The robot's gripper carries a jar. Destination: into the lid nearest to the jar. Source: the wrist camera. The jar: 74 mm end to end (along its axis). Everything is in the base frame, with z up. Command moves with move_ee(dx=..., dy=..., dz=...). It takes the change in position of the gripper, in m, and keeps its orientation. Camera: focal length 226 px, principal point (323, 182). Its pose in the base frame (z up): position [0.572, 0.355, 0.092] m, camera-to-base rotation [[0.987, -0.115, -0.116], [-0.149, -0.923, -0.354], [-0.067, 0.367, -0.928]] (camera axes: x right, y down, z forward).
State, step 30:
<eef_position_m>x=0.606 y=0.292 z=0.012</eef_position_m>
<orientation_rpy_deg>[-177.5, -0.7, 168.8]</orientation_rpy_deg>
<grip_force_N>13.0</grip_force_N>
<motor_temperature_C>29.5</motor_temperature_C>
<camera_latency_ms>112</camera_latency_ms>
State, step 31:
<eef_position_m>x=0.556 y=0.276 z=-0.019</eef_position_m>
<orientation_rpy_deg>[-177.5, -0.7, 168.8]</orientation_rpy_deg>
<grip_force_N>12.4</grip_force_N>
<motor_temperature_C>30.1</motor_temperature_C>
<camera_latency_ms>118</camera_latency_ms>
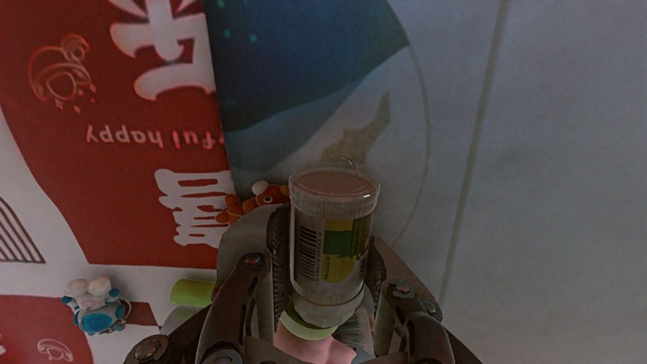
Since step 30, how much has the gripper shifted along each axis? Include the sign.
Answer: x=-0.050 y=-0.016 z=-0.031

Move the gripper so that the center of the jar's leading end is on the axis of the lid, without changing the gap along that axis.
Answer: move_ee(dx=-0.005, dy=0.002, dz=-0.006)

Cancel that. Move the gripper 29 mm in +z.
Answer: move_ee(dx=0.000, dy=0.000, dz=0.029)
